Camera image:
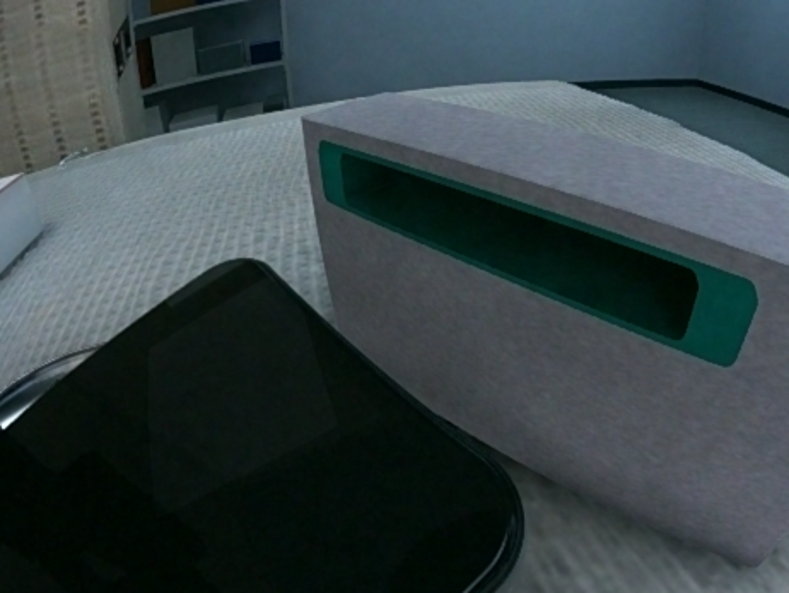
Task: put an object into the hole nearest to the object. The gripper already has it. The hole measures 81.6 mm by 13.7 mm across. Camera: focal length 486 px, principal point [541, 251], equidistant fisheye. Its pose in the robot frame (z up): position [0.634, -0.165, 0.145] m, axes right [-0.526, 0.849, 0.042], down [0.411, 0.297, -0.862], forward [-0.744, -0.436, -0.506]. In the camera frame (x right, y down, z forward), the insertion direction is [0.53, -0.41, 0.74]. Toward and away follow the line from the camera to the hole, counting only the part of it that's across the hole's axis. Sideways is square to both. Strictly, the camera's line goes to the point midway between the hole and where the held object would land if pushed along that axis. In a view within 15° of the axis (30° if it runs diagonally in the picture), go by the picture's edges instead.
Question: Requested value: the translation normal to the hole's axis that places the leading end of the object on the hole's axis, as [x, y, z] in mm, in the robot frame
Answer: [0.0, -2.8, 4.2]
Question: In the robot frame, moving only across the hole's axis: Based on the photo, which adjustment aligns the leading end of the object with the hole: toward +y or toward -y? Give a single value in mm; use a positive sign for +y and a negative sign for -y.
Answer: -2.8
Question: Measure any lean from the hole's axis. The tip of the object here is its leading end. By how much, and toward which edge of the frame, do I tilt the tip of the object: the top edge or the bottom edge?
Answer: 3° toward the bottom edge
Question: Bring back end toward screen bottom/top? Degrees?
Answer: Toward screen top, 3°
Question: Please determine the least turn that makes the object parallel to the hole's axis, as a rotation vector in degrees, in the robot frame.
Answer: [0, -11, 7]
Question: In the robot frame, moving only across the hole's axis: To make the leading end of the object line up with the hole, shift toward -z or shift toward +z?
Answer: +z
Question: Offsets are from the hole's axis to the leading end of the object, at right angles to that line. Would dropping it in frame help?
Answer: No
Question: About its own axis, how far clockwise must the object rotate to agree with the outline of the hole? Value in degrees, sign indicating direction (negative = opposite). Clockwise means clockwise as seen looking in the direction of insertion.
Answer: 1
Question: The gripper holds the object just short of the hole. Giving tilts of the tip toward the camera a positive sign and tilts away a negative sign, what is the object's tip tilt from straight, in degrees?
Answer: +12°
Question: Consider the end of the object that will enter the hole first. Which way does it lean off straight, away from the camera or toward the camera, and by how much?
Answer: Toward the camera, 12°
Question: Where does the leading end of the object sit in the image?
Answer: [353, 350]
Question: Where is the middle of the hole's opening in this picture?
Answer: [477, 229]
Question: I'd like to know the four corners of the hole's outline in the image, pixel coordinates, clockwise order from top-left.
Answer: [339, 151], [703, 273], [682, 344], [345, 205]
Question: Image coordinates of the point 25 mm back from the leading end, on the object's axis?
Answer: [219, 458]
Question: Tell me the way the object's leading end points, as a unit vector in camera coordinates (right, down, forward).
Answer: [0.62, -0.53, 0.58]
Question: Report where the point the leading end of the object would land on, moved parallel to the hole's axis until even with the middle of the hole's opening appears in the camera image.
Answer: [489, 254]
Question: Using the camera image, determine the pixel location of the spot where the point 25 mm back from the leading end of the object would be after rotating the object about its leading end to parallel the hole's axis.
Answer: [212, 451]
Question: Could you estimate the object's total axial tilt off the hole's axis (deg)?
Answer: 13°
